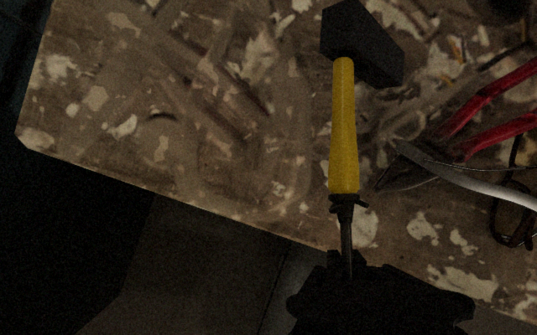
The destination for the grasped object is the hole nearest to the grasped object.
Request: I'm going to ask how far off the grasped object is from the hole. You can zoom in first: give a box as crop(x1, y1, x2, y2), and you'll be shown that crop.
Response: crop(280, 40, 390, 150)
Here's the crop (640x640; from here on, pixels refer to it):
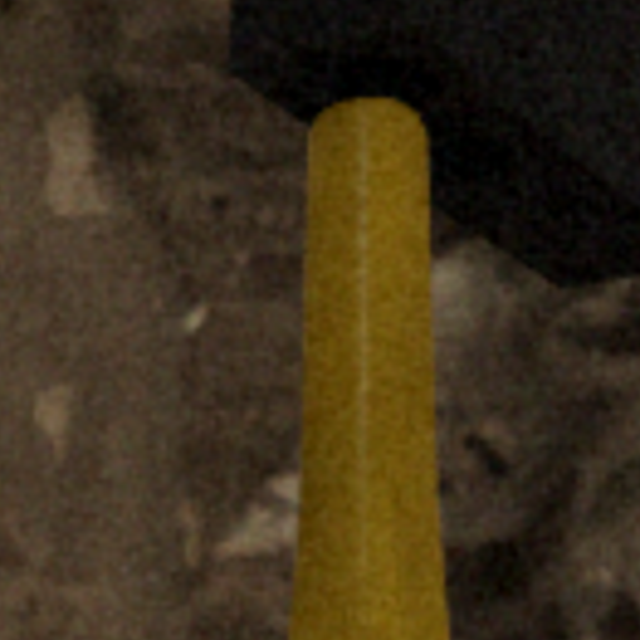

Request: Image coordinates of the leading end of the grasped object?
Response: [367, 120]

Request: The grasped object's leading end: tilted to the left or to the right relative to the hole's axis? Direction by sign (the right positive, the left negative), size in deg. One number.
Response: -5

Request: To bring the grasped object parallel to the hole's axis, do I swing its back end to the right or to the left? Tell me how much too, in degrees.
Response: 5° left

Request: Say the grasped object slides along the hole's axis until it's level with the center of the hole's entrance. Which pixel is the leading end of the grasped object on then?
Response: [369, 87]

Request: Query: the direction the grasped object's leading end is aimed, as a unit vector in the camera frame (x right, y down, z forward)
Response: [0.00, -1.00, 0.05]

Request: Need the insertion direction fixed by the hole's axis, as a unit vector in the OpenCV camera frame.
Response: [0.07, -1.00, -0.02]

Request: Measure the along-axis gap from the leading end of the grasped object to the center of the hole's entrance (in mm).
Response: 4

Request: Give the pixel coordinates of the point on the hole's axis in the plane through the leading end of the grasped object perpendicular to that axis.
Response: [367, 120]

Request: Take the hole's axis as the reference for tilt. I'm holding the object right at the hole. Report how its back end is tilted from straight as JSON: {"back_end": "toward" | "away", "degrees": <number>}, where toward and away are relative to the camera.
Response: {"back_end": "toward", "degrees": 3}

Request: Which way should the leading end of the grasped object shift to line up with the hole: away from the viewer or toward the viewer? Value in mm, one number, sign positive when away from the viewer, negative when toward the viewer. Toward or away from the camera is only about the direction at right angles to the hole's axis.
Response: 0

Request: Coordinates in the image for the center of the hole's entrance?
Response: [370, 86]

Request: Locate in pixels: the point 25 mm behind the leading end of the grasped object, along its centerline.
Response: [369, 320]
